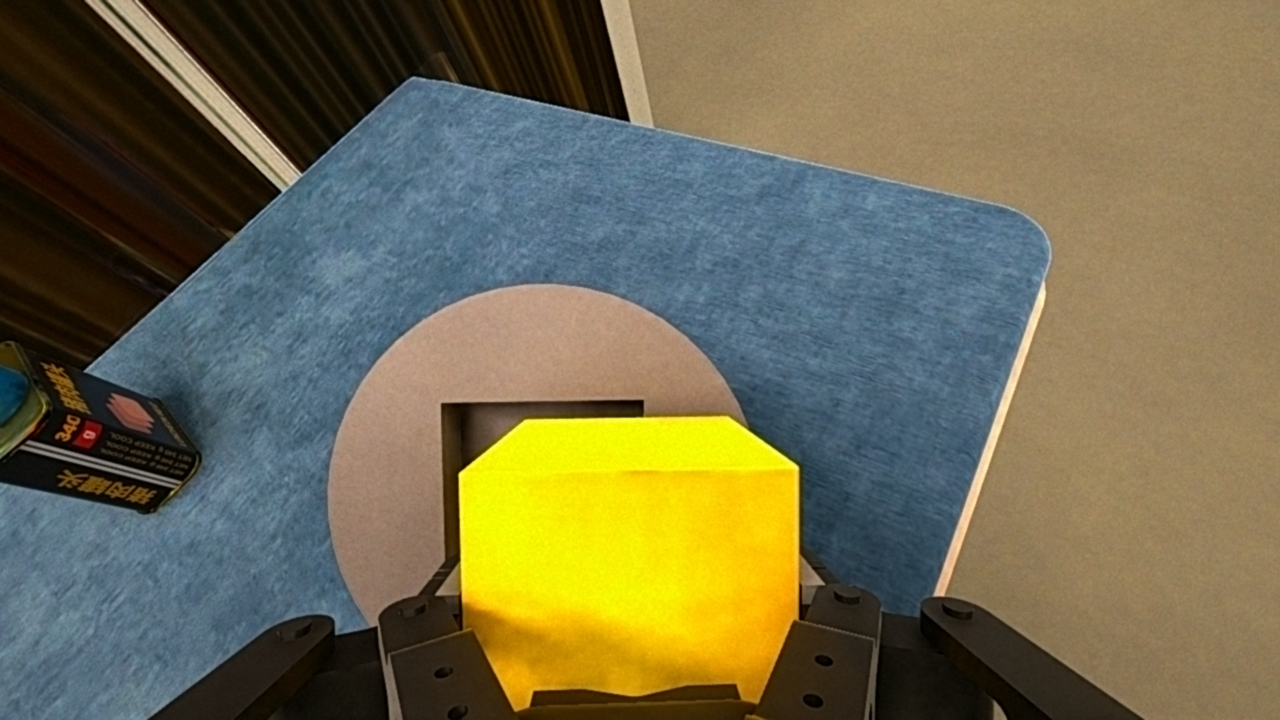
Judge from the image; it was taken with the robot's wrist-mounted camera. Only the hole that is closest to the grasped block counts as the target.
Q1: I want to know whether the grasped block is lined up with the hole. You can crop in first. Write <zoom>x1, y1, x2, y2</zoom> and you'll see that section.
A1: <zoom>290, 20, 990, 720</zoom>
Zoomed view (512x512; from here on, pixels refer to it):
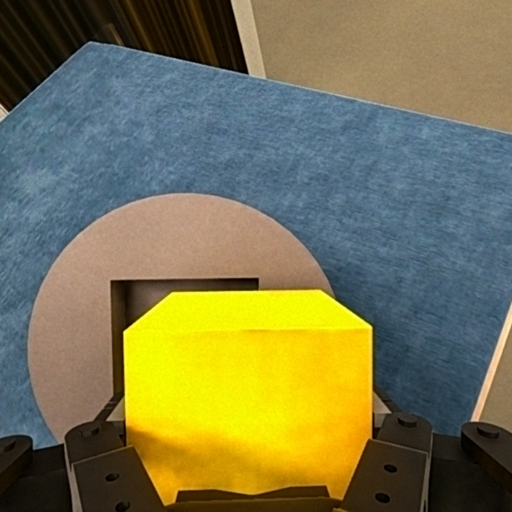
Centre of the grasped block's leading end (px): [247, 364]
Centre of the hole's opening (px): [186, 352]
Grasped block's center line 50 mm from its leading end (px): [249, 417]
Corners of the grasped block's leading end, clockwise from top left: [171, 292], [320, 289], [321, 434], [174, 439]
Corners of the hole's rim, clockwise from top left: [110, 279], [259, 277], [261, 424], [114, 426]
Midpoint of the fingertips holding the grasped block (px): [249, 397]
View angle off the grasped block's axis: 20°
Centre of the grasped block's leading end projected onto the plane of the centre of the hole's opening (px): [247, 362]
